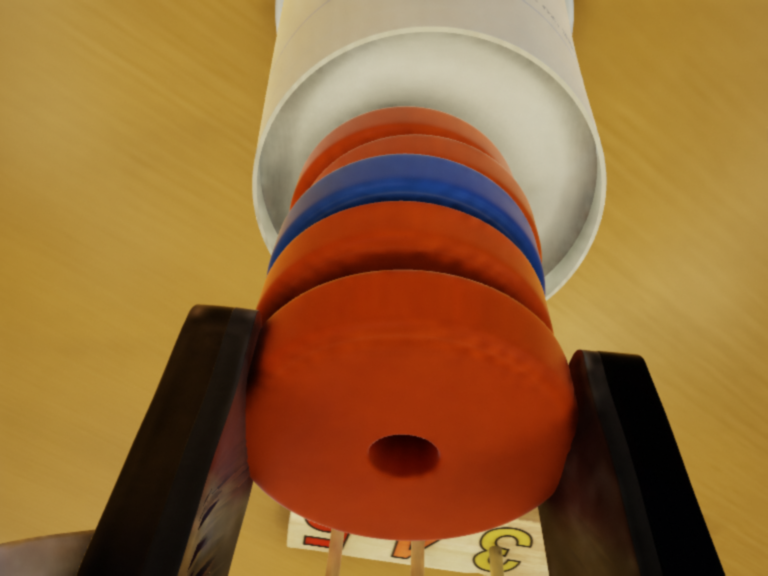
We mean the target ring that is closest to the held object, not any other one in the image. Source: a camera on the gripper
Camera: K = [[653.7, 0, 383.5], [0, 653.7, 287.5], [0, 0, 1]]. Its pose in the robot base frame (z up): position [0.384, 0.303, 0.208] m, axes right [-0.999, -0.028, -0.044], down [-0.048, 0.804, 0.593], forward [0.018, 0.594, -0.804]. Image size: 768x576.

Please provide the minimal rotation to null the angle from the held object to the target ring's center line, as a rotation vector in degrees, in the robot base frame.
[4, 0, 0]
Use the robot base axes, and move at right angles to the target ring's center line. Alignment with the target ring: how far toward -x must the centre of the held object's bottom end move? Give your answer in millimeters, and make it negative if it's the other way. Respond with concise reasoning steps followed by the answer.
Move to the right ≈ -0.6 mm, along [-1.00, -0.02, 0.00]
Move away from the viewer ≈ 0.2 mm, along [-0.02, 1.00, 0.00]
x: -0.6 × -1.0 + 0.2 × -0.02 = 0.6 mm
=> -0.6
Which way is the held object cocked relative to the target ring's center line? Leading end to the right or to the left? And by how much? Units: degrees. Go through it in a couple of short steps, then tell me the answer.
Leading end at [405, 386]
10 mm back along its center line: [403, 458]
If it were straight, that would be at [403, 454]
The difference has a component of 0.2 px to the left
At about 9.46 px/mm, that's 0.2 / 9.46 = 0.0 mm
Its rear end leans asin(0.0 / 10) = 0° that way
=> 0°
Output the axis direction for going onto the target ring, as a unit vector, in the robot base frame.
[0.00, 0.00, -1.00]
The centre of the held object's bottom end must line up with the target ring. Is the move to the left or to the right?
left
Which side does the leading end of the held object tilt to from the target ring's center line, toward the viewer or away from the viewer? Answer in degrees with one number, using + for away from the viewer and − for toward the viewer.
-4
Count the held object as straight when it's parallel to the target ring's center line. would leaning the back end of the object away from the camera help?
no
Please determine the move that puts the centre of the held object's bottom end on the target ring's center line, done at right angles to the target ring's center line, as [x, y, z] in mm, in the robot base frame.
[0.6, 0.3, 0.0]
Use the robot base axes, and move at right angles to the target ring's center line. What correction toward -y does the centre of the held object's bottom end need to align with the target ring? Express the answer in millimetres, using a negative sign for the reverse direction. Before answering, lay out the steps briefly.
Move to the right ≈ -0.6 mm, along [-1.00, -0.02, 0.00]
Move away from the viewer ≈ 0.2 mm, along [-0.02, 1.00, 0.00]
y: -0.6 × -0.02 + 0.2 × 1.0 = 0.2 mm
=> -0.2
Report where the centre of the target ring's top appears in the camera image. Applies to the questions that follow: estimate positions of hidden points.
[400, 371]
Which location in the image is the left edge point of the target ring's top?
[248, 366]
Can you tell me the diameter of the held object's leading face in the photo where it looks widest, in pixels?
321 px
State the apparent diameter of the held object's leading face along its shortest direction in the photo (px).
214 px
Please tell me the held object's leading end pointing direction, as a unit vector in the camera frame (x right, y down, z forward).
[0.05, -0.65, 0.76]
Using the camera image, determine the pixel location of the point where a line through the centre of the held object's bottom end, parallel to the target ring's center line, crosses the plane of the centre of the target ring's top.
[405, 370]
